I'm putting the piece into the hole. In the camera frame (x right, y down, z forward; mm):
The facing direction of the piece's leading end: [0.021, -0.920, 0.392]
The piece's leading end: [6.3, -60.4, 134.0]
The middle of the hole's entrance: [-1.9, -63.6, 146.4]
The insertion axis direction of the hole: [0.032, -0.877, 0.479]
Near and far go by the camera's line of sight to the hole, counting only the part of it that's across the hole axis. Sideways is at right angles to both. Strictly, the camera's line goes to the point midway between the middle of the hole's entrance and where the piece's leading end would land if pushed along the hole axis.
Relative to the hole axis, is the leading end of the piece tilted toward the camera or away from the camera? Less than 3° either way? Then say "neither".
toward
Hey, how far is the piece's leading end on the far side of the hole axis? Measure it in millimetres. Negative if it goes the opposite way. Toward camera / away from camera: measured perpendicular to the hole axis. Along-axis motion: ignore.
-9.5
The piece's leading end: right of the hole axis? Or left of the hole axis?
right
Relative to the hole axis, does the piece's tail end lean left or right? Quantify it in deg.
1° right
